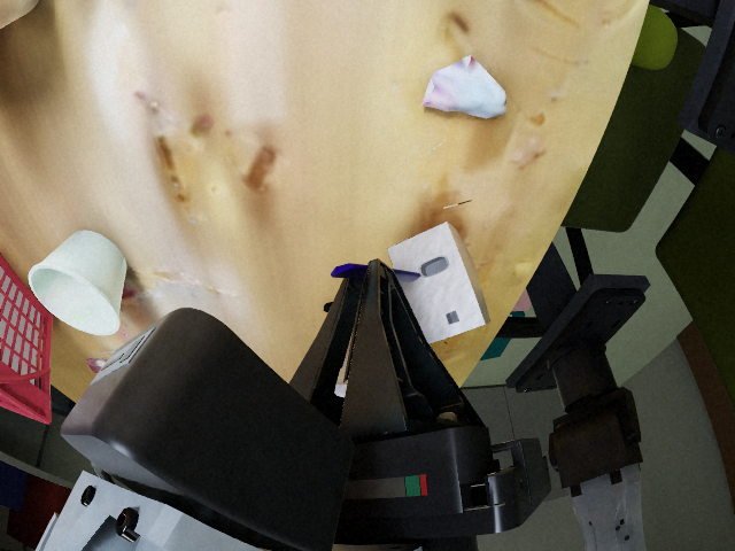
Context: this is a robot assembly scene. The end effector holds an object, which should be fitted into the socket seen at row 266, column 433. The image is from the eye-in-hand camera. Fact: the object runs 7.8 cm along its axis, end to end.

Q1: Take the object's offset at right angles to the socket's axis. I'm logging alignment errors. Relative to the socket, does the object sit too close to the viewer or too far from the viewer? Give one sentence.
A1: It sits too far from the viewer.
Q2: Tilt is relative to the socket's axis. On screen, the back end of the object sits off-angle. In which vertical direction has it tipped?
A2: Down
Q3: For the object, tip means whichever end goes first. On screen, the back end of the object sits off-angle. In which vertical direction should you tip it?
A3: Up
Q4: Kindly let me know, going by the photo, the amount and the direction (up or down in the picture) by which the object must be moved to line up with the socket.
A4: Up, 9 mm
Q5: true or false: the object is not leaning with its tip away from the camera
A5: true
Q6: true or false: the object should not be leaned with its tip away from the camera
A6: false
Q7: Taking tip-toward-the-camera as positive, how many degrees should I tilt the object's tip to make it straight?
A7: -3.1 degrees
